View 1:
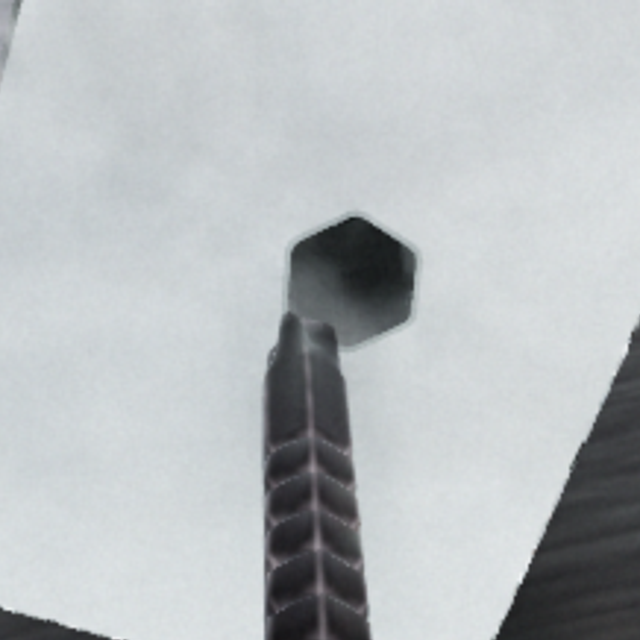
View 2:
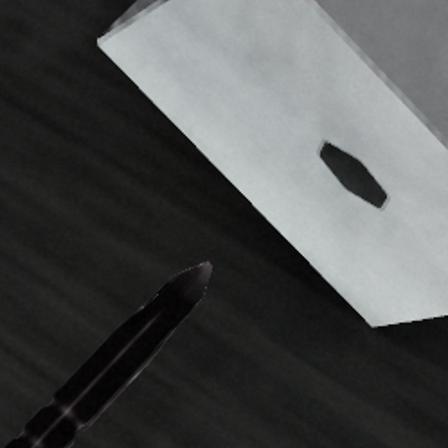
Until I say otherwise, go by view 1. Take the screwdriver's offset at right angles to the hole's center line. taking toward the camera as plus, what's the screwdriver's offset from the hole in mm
+6.7 mm
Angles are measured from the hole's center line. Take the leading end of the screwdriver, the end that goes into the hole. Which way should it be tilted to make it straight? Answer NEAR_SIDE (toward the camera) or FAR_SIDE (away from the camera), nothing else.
NEAR_SIDE
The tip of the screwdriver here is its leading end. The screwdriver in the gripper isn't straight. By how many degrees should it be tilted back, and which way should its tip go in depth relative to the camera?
3°, tip toward the camera
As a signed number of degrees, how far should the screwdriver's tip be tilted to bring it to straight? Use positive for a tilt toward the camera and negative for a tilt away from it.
+3°
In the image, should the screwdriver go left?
No
